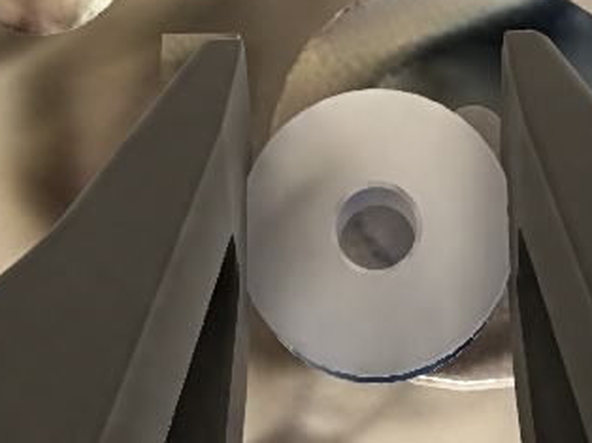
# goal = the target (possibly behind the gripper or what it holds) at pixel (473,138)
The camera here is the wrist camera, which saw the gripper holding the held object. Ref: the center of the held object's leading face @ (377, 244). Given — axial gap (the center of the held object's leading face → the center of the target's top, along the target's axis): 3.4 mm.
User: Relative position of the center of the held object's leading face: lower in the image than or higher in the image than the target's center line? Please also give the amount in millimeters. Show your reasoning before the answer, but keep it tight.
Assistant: Bottom at (377, 244), target at (473, 138)
Gap along the axis ≈ 3.4 mm
Pushed straight on, it lands at (378, 250)
Its miss has a component of 111.8 px toward the bottom of the picture
Scale that way ≈ 12.29 px/mm
Offset = 111.8 / 12.29 = 9.1 mm
Answer: 9.1 mm lower

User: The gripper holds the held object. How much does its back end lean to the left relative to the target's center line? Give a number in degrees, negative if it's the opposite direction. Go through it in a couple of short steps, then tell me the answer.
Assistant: Bottom at (377, 244)
10 mm back along its center line: (376, 224)
If it were straight, that would be at (376, 224)
The difference has a component of 0.1 px to the left
At about 13.47 px/mm, that's 0.1 / 13.47 = 0.0 mm
Its back end leans asin(0.0 / 10) = 0° that way
Answer: 0
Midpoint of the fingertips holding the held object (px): (375, 96)
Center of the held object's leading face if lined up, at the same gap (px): (475, 130)
